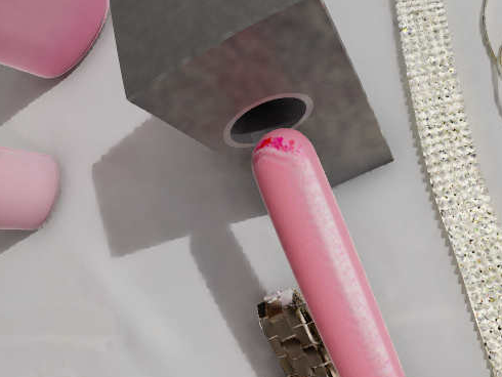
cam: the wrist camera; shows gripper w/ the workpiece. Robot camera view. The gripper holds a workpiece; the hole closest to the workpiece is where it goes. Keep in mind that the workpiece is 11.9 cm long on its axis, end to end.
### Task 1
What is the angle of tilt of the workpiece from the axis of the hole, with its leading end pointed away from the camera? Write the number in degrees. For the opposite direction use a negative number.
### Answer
-12
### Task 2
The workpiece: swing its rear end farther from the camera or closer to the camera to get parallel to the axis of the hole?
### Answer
closer
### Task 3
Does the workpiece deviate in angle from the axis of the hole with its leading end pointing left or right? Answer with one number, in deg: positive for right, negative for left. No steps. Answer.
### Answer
-1
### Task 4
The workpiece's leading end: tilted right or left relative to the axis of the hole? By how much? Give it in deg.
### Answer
left, 1°
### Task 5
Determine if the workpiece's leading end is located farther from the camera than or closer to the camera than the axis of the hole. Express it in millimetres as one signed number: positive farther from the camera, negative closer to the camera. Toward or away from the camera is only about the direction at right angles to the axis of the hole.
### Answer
+3.3
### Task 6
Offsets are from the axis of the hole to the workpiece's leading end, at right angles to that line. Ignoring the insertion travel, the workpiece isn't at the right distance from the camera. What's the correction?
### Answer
Bring it closer to the camera.
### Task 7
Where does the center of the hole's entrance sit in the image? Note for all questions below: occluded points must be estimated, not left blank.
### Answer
(268,121)
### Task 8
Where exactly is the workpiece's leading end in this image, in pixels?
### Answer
(271,132)
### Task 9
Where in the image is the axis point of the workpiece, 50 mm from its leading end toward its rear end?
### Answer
(365,353)
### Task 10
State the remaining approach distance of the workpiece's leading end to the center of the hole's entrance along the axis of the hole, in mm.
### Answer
0.9 mm
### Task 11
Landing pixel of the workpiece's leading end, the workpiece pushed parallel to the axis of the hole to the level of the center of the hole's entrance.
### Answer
(270,128)
